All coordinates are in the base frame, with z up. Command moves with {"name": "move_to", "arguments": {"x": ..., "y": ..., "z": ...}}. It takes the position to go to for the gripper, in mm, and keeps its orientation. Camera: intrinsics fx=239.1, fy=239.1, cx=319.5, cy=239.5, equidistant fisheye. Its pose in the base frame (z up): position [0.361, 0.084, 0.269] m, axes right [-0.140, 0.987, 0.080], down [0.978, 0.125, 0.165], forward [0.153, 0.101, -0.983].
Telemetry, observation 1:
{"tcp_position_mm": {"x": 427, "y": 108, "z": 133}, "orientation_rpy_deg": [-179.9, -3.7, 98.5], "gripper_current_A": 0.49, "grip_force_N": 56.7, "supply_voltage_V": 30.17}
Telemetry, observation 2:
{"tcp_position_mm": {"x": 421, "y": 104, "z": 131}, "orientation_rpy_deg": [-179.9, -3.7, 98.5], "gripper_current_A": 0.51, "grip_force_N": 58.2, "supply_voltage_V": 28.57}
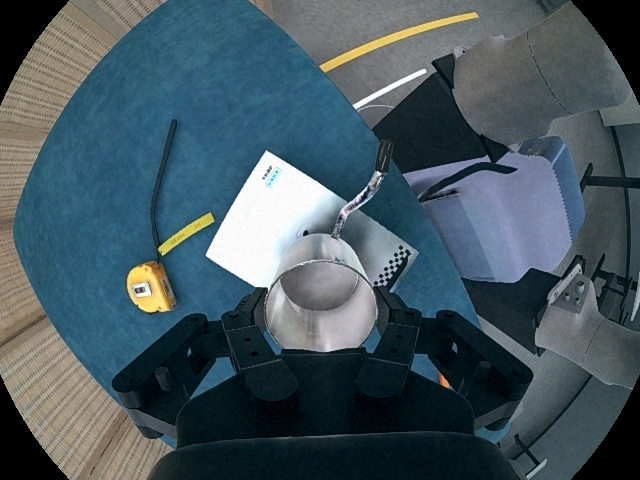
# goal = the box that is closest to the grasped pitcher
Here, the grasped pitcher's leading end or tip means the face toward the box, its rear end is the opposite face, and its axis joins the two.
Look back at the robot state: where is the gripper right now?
{"x": 421, "y": 104, "z": 131}

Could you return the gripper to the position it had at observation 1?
{"name": "move_to", "arguments": {"x": 427, "y": 108, "z": 133}}

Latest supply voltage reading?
28.57 V

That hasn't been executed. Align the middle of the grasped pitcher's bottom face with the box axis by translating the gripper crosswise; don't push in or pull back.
{"name": "move_to", "arguments": {"x": 411, "y": 100, "z": 131}}
